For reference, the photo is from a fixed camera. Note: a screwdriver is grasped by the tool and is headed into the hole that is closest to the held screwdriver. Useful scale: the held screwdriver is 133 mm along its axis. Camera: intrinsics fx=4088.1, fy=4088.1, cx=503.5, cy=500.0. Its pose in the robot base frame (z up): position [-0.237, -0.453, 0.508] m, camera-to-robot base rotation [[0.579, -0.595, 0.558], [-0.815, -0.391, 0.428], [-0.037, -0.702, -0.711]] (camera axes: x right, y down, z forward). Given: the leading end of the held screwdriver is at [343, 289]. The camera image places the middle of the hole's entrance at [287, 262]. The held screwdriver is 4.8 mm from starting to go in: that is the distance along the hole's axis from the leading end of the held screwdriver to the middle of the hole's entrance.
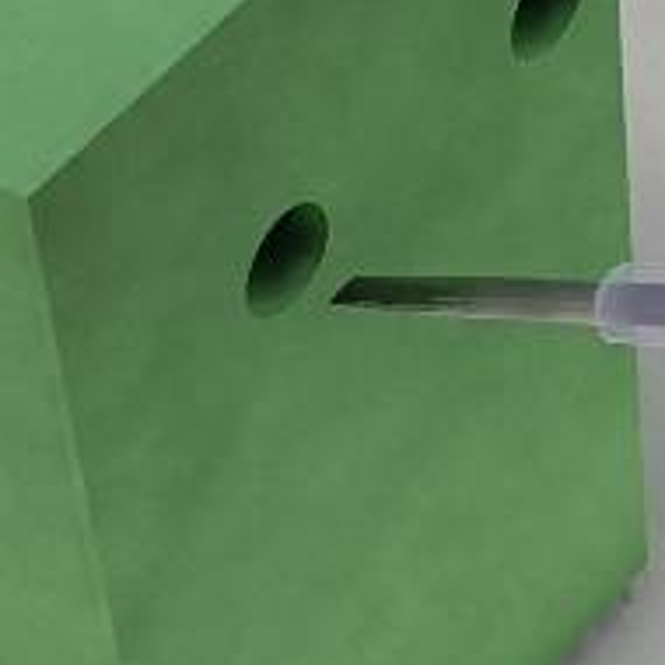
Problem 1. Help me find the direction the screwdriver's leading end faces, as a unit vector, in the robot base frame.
[-0.06, 0.93, -0.37]
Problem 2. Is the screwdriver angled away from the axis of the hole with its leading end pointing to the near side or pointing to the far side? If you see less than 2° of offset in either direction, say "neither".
far side
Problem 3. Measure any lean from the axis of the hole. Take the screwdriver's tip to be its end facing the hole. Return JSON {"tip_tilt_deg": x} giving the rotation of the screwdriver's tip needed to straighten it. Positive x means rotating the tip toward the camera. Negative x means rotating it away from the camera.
{"tip_tilt_deg": 15}
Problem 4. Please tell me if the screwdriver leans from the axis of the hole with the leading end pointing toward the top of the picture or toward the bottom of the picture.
down
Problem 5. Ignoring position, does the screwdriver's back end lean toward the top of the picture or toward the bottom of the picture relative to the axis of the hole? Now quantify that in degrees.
up, 16°
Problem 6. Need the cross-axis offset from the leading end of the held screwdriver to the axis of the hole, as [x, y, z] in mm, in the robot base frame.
[0.1, 0.0, 0.0]
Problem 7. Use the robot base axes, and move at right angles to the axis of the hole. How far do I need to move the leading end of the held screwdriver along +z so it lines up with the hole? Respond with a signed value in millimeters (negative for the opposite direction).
0.0
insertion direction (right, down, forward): [-0.81, -0.39, 0.43]
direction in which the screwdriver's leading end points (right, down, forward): [-0.78, -0.07, 0.63]
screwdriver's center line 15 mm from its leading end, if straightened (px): [529, 376]
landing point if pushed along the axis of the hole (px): [286, 263]
